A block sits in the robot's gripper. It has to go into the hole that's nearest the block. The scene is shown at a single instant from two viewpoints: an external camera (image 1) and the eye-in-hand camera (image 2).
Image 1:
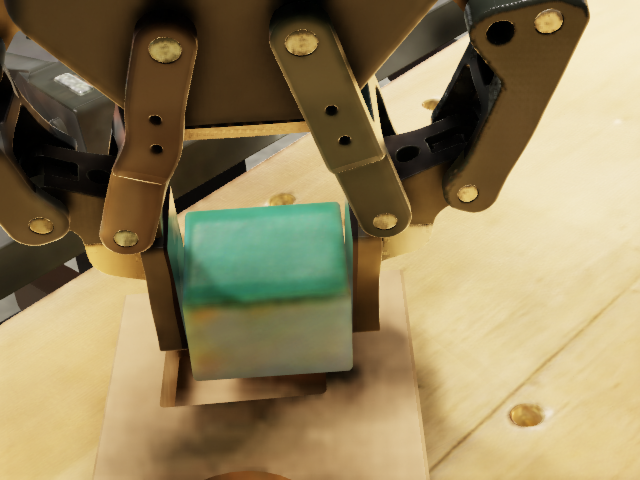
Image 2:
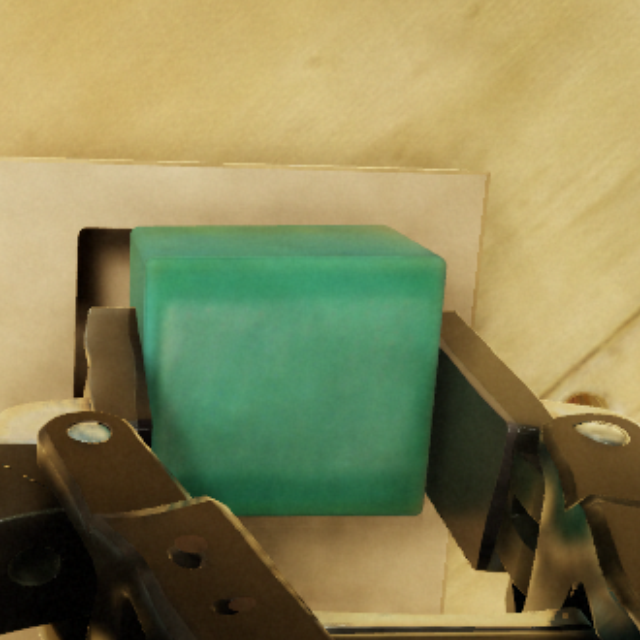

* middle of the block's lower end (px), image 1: [271, 327]
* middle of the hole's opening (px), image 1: [244, 350]
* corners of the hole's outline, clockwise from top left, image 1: [170, 312], [323, 298], [326, 393], [158, 408]
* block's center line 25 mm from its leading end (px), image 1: [264, 252]
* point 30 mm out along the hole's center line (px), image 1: [228, 255]
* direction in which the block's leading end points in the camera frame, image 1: [0.04, 0.78, 0.63]
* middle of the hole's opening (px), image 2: [202, 352]
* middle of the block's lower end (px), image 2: [253, 341]
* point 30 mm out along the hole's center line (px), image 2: [223, 392]
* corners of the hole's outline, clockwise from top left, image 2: [78, 226], [341, 235], [322, 473], [69, 463]
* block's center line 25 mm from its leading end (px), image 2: [289, 389]
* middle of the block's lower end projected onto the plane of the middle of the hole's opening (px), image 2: [249, 336]
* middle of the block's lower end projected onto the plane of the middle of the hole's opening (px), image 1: [273, 341]
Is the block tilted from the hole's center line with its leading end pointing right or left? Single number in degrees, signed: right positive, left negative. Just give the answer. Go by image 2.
-3
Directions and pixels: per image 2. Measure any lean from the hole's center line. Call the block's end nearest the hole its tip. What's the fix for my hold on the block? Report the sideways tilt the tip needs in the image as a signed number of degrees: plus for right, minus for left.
3°
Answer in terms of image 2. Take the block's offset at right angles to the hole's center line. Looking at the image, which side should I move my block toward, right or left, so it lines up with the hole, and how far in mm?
Left, 8 mm
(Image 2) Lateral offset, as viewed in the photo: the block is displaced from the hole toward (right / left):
Right
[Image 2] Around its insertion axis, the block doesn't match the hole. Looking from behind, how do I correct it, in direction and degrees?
Clockwise by 2°
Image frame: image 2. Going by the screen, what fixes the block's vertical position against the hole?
Bring it lower
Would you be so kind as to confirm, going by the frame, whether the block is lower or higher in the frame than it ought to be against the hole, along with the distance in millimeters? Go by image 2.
Higher, 3 mm
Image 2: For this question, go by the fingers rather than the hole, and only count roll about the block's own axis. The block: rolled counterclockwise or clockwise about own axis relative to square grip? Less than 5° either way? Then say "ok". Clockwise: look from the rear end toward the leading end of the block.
ok
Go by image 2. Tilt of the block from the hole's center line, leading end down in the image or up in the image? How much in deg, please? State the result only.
up, 5°
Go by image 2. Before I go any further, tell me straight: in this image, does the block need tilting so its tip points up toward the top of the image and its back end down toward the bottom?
No
